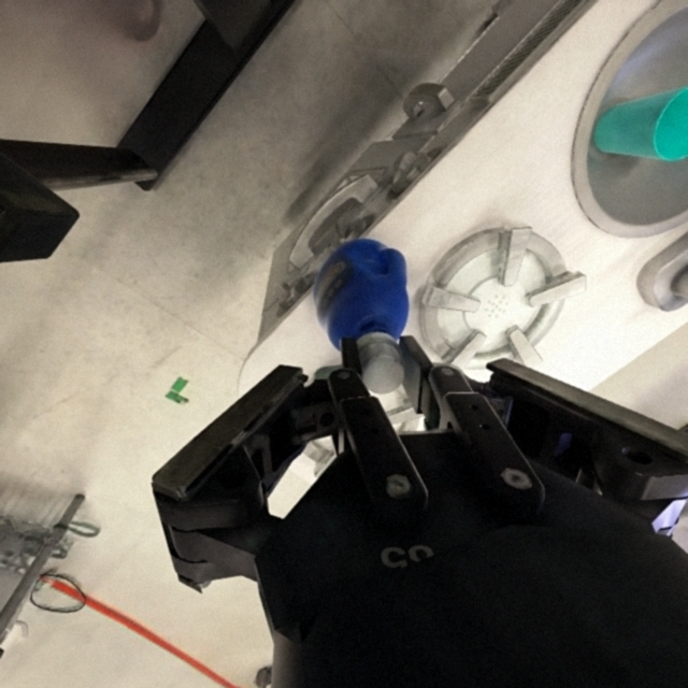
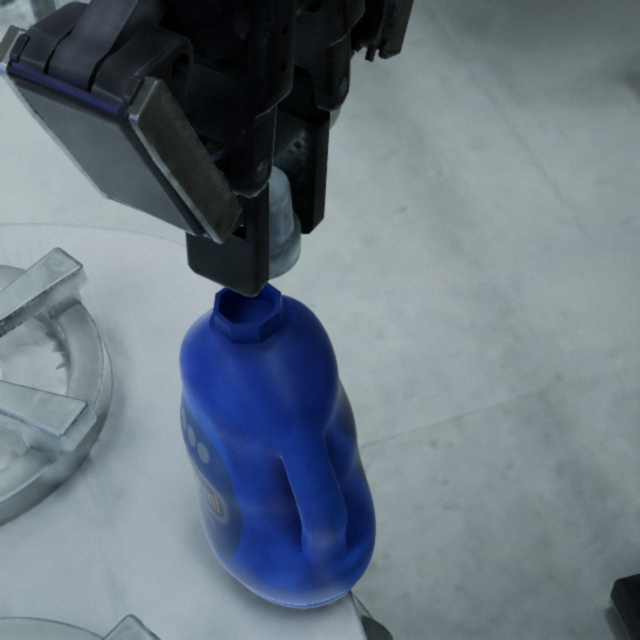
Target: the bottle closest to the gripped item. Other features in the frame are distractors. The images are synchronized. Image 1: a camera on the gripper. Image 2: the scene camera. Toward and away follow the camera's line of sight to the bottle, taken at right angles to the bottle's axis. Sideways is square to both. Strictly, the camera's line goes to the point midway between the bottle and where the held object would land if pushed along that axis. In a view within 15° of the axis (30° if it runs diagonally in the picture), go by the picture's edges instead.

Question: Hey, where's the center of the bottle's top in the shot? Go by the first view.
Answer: (375, 341)
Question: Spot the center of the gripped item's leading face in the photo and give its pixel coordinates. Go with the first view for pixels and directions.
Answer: (375, 354)
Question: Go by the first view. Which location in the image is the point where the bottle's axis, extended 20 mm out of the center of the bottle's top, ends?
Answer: (384, 360)
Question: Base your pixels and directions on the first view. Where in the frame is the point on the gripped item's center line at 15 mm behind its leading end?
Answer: (380, 367)
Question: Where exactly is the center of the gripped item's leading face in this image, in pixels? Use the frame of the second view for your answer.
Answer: (254, 251)
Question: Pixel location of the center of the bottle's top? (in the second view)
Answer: (246, 302)
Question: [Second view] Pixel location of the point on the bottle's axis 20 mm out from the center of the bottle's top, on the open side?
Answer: (237, 249)
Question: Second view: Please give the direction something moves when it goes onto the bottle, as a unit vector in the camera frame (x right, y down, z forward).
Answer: [0.08, 0.69, 0.72]
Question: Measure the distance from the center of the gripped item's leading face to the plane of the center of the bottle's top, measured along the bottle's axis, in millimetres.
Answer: 17.0
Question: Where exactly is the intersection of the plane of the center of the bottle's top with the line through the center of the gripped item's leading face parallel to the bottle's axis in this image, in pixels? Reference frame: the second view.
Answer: (262, 295)
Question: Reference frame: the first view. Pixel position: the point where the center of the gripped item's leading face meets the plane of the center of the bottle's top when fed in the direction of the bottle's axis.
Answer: (369, 338)
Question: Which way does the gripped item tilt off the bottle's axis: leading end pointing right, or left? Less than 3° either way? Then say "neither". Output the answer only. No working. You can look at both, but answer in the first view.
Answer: neither
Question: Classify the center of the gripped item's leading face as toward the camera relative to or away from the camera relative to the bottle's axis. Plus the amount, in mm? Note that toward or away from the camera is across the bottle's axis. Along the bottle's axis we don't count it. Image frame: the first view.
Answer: 3.8 mm toward
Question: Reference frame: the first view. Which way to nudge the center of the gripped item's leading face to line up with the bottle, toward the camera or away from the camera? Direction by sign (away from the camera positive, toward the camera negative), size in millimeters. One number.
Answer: 3.8
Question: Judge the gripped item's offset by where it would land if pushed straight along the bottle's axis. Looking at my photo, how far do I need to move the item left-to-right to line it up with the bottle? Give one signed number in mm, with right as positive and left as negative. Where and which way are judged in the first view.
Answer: +2.7 mm
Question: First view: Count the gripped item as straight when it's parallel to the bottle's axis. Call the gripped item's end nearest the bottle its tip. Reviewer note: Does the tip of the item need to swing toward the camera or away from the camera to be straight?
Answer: The tip needs to swing 6° toward the camera.
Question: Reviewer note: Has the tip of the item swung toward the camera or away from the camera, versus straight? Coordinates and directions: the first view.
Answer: The tip has swung 6° away from the camera.
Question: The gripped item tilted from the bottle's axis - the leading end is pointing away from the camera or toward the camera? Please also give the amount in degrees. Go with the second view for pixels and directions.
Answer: 1° away
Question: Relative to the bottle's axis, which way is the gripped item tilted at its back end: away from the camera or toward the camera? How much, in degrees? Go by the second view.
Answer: 1° toward
